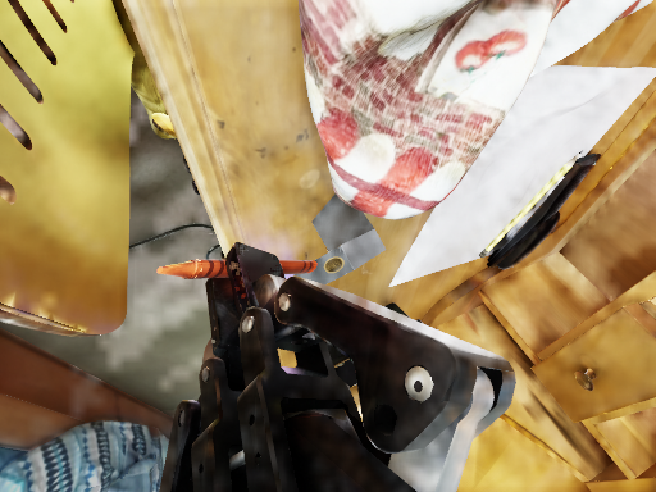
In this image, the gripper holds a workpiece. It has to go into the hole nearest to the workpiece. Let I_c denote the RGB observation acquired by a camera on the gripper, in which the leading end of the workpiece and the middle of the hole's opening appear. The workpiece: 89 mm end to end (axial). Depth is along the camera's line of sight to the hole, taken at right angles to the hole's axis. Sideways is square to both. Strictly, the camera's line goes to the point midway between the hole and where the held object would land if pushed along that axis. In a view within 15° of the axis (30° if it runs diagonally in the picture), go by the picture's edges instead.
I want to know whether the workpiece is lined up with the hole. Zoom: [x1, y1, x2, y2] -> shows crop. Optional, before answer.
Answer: [260, 200, 390, 330]
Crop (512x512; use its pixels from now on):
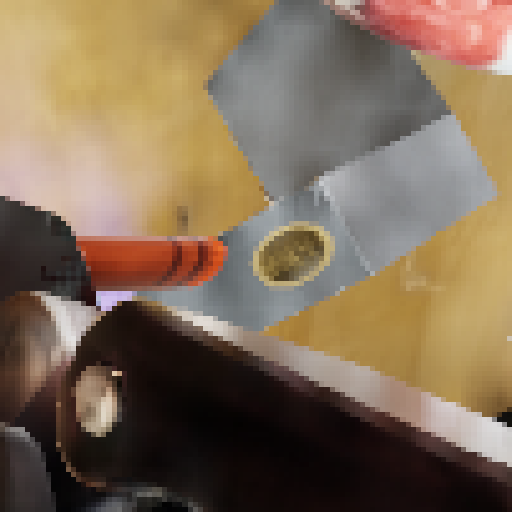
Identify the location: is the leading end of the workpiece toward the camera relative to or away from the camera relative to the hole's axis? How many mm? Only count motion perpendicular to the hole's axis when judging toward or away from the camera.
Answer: away, 4.4 mm
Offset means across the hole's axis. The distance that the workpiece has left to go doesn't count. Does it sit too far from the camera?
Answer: Yes.
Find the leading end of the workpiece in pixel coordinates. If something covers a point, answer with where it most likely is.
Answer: [196, 262]
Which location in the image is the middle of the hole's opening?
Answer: [291, 255]
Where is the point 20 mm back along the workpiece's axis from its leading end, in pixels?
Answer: [105, 264]
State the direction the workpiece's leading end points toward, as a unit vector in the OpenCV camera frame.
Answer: [0.55, 0.04, 0.83]
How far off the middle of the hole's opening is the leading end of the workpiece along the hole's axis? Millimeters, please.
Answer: 15.1 mm
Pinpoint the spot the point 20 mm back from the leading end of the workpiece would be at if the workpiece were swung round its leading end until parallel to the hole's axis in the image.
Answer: [111, 306]
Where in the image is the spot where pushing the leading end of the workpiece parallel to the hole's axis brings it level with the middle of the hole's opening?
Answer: [252, 233]
